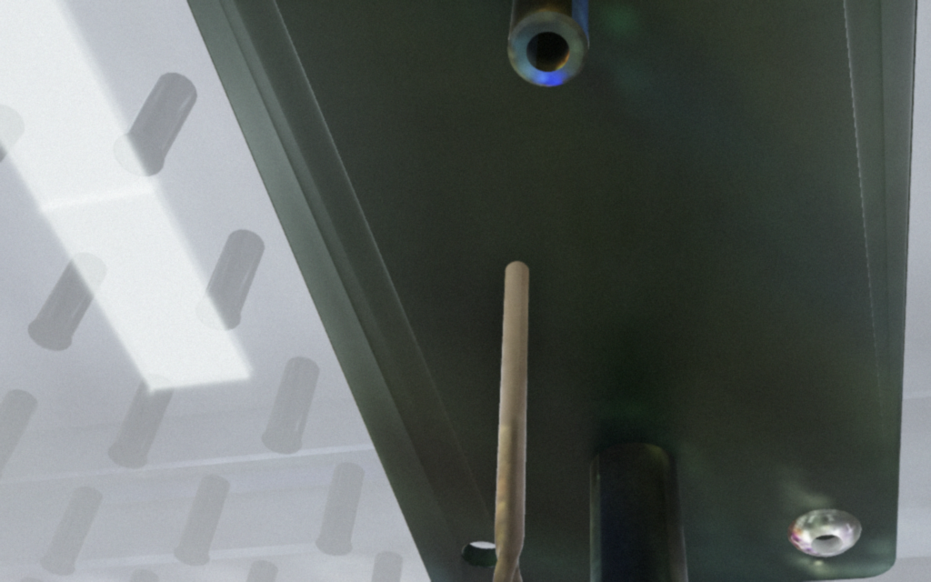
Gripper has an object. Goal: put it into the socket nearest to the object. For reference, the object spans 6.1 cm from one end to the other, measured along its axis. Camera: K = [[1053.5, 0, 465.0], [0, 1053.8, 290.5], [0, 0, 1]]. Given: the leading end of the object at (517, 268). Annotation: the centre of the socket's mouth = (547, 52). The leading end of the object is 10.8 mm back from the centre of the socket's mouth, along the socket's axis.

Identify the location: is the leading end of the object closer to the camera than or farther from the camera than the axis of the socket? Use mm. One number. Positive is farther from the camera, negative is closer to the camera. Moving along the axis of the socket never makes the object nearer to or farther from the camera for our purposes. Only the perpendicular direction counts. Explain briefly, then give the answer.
Leading end at (517, 268), socket at (547, 52)
Gap along the axis ≈ 10.8 mm
Pushed straight in, it lands at (522, 195)
Its miss has a component of 144.2 px farther from the camera
Scale that way ≈ 9.79 px/mm
Offset = 144.2 / 9.79 = 14.7 mm
Final answer: 14.7

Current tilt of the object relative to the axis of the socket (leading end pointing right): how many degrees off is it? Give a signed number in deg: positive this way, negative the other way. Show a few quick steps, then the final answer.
Leading end at (517, 268)
20 mm back along its center line: (511, 456)
If it were straight, that would be at (503, 446)
The difference has a component of 8.8 px right
At about 14.1 px/mm, that's 8.8 / 14.1 = 0.6 mm
Its rear end leans asin(0.6 / 20) = 2° that way, so its leading end points left
Final answer: -2

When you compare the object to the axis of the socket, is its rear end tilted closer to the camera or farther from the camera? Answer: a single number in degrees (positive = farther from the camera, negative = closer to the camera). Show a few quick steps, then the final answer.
Leading end at (517, 268)
20 mm back along its center line: (511, 456)
If it were straight, that would be at (503, 446)
The difference has a component of 10.0 px farther from the camera
At about 9.37 px/mm, that's 10.0 / 9.37 = 1.1 mm
Its rear end leans asin(1.1 / 20) = 3° that way, so its leading end points closer to the camera
Final answer: 3

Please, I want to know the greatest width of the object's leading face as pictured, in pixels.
23

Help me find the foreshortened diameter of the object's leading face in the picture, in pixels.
17

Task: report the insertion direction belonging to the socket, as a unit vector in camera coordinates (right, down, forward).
[0.09, -0.64, 0.76]

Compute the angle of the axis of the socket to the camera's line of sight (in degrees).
27

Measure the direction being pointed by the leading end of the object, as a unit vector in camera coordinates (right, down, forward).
[0.05, -0.69, 0.73]

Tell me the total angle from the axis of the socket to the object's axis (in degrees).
4
